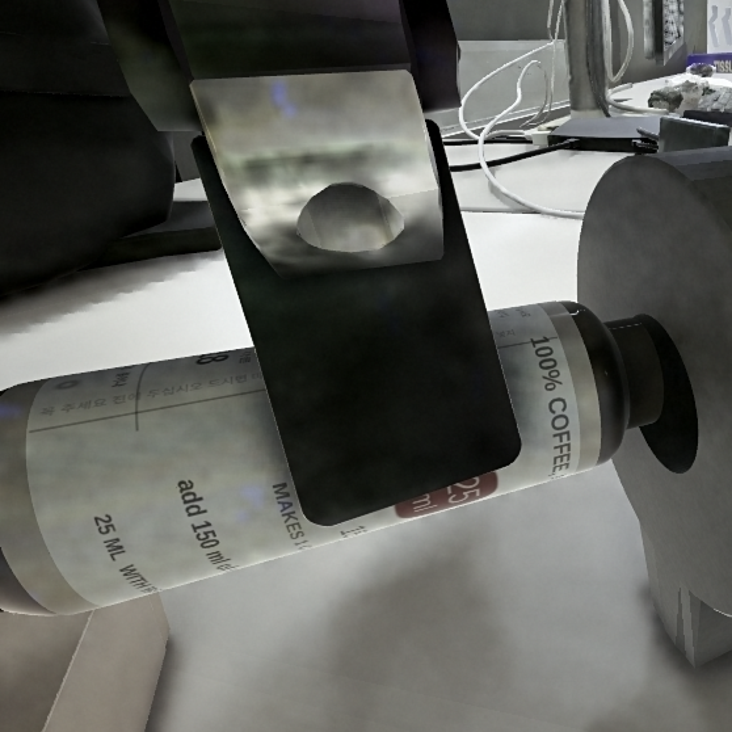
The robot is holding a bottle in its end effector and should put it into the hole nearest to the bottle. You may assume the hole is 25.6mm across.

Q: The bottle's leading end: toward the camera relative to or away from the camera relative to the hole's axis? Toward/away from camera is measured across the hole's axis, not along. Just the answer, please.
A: Toward

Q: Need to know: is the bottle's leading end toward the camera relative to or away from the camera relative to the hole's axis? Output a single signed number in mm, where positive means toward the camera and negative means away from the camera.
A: +3.6

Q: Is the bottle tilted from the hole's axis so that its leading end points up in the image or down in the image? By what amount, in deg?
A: 2.1° down

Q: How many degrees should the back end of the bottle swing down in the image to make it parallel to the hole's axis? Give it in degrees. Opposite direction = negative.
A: +2.1
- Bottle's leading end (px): (638, 370)
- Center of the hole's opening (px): (657, 394)
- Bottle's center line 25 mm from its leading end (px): (466, 408)
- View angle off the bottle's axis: 67.5°
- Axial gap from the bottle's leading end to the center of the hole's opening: 3.3 mm
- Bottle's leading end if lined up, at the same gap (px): (637, 399)
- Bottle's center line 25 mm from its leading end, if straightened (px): (468, 415)
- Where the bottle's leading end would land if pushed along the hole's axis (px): (658, 365)
